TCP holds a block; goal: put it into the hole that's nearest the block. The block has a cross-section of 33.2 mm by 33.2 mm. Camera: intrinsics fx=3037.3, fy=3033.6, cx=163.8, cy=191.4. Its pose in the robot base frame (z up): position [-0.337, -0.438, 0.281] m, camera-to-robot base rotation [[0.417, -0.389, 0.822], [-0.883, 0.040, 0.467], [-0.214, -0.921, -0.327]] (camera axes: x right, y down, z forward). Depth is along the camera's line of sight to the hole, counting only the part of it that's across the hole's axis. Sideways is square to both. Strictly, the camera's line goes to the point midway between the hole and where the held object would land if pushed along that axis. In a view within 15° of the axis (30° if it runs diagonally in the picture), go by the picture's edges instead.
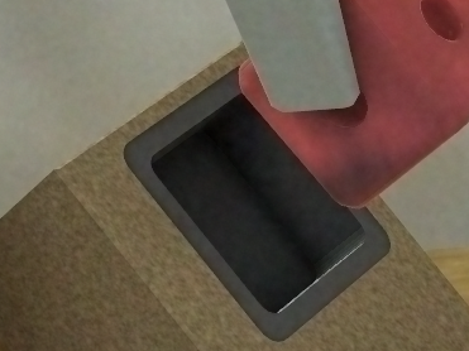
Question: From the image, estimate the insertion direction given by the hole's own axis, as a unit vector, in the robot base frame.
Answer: [0.12, 0.83, -0.55]

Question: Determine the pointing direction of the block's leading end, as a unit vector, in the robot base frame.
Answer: [0.10, 0.83, -0.55]

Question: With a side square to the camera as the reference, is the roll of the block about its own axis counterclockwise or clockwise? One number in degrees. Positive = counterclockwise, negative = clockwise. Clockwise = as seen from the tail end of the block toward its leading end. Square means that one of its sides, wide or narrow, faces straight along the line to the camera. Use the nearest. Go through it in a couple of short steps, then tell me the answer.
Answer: Across its leading end, its midline runs from (267, 46) to (384, 182)
Square to the camera, that would run from (268, 45) to (383, 182)
So it's rolled about 1° counterclockwise
=> 1

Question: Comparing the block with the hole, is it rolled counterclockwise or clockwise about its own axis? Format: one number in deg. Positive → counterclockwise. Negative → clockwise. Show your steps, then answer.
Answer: Across its leading end, its midline runs from (267, 46) to (384, 182)
Matched to the hole, that would run from (270, 44) to (382, 184)
So it's rolled about 3° counterclockwise
=> 3

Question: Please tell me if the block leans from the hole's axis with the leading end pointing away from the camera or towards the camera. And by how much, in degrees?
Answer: 1° towards

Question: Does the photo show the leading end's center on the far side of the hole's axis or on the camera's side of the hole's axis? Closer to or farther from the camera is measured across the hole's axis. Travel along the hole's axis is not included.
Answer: camera's side

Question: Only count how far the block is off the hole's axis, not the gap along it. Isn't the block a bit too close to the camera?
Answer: Yes

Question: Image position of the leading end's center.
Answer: (326, 114)

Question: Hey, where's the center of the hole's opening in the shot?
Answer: (260, 199)

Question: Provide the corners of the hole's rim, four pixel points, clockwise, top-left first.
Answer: (144, 161), (249, 86), (371, 236), (271, 319)

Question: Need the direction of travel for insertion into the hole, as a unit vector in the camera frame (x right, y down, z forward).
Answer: [-0.56, 0.49, 0.67]

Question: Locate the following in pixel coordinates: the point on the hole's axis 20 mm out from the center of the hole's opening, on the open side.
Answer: (324, 146)

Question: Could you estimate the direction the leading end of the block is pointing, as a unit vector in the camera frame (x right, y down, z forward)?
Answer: [-0.58, 0.50, 0.65]

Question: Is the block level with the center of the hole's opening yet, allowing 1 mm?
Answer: no

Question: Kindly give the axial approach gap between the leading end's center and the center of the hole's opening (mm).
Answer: 25.7

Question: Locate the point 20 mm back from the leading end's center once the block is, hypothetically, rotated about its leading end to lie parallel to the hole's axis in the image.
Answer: (394, 56)

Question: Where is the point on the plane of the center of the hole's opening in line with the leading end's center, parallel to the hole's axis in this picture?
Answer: (243, 184)

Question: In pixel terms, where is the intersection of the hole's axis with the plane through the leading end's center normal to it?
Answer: (343, 130)

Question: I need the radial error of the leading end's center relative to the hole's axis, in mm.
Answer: 4.3
